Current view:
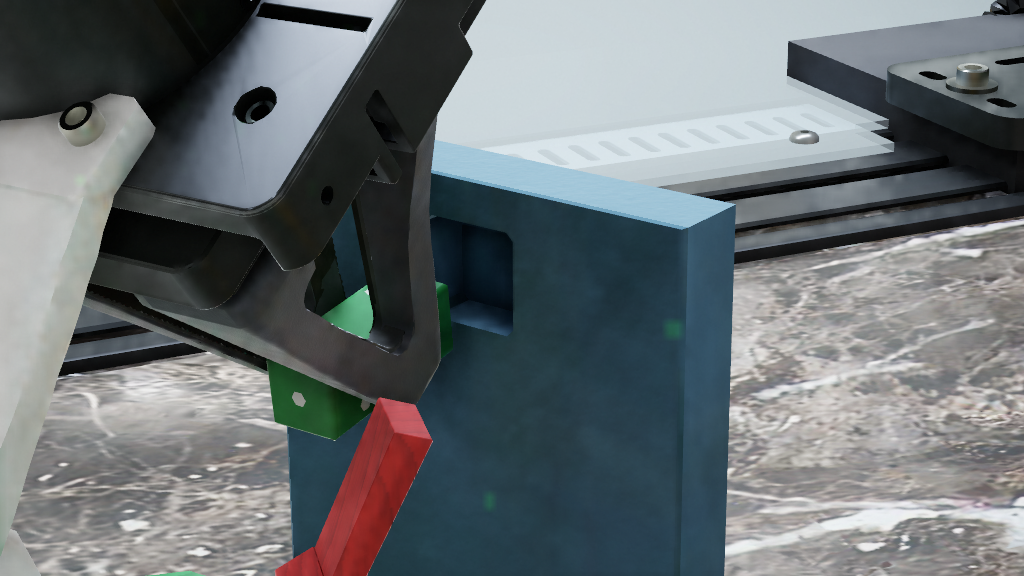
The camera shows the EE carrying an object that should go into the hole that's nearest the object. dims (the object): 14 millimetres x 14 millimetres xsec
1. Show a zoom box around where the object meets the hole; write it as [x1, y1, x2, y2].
[240, 120, 590, 470]
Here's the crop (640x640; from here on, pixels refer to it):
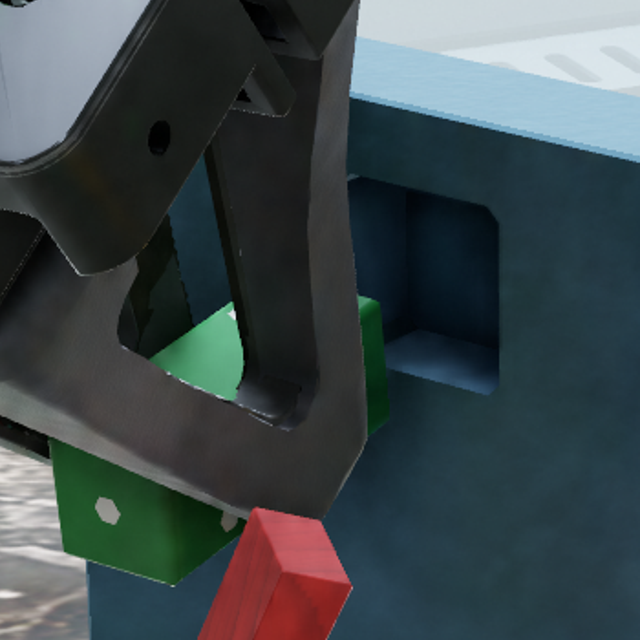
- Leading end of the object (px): (332, 345)
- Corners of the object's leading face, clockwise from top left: (269, 267), (385, 296), (396, 423), (281, 392)
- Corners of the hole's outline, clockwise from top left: (339, 170), (498, 209), (499, 398), (343, 356)
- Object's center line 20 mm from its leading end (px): (211, 434)
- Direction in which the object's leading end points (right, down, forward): [0.55, -0.42, 0.73]
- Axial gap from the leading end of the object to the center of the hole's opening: 3 mm
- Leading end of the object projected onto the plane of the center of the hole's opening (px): (350, 337)
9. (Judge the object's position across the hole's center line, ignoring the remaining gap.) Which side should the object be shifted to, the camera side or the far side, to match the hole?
The camera side, 11 mm.
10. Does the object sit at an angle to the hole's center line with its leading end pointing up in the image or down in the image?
Up
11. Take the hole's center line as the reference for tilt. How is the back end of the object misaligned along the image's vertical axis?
Tilted down
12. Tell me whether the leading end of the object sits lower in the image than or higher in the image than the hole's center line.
Lower
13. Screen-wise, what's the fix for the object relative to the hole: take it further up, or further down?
Take it further up on the screen.
